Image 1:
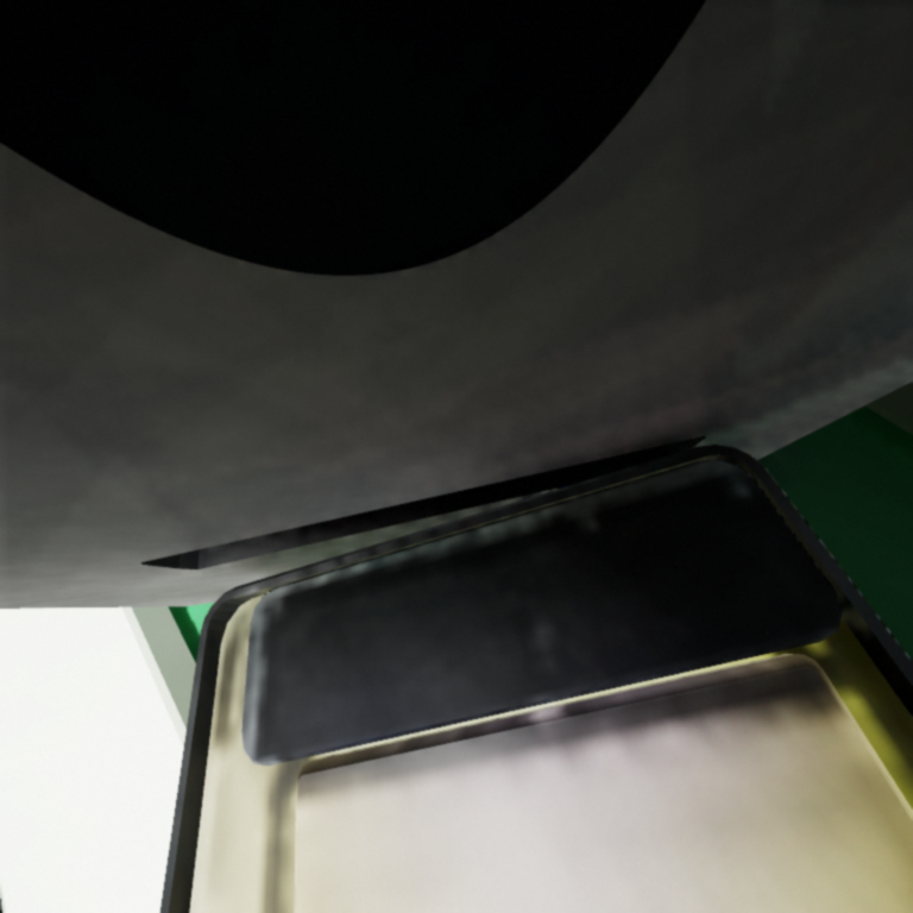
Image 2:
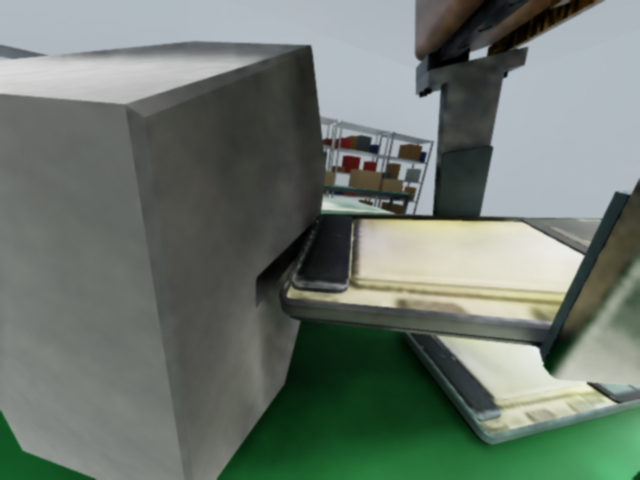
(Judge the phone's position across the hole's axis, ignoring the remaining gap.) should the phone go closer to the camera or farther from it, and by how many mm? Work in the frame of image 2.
closer to the camera, 1.7 mm

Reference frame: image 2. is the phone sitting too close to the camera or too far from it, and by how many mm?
too far from the camera, 1.7 mm

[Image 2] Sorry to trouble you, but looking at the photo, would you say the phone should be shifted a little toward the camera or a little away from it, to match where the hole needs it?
toward

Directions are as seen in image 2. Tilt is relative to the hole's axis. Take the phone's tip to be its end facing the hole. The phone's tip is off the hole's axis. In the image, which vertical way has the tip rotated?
Down

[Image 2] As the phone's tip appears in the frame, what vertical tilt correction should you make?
Tip tilted up

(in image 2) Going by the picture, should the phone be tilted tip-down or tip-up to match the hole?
tip-up

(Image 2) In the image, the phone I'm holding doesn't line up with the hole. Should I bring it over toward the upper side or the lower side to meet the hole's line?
lower

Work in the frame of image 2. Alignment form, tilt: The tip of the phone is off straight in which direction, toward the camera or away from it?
The tip is off straight by 3° away from the camera.

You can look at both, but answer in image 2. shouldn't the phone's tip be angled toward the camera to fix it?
yes

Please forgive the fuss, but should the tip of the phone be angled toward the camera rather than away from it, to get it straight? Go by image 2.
Yes
